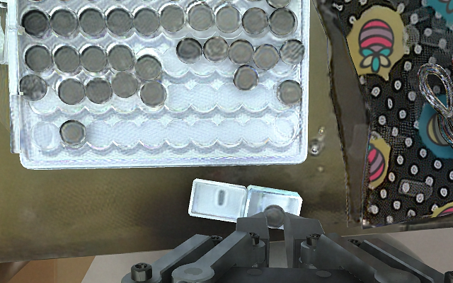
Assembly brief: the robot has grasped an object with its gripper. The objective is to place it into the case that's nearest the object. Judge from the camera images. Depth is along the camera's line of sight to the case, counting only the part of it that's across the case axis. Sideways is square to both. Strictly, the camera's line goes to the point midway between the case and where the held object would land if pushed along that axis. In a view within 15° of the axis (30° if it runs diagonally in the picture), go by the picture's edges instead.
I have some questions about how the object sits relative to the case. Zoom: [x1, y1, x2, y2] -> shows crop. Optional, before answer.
[230, 150, 340, 260]
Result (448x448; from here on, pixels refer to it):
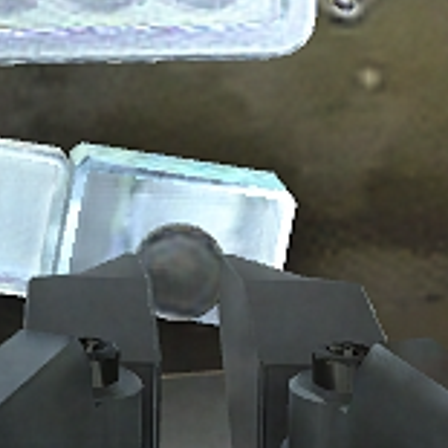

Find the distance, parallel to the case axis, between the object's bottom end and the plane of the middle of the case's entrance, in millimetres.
1.9 mm

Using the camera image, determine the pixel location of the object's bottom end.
(178, 268)

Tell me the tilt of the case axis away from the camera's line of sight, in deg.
19

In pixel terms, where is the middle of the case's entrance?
(175, 246)

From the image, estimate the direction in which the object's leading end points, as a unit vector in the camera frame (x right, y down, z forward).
[0.05, -0.05, 1.00]

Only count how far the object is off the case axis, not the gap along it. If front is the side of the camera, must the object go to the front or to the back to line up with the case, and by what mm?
To the front, 2.1 mm.

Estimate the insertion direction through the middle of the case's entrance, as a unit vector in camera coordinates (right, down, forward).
[-0.05, -0.15, 0.99]

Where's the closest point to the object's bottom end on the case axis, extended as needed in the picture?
(177, 250)

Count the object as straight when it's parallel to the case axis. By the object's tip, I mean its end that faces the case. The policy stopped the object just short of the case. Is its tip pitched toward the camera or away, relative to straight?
Its tip is pitched away from the camera.
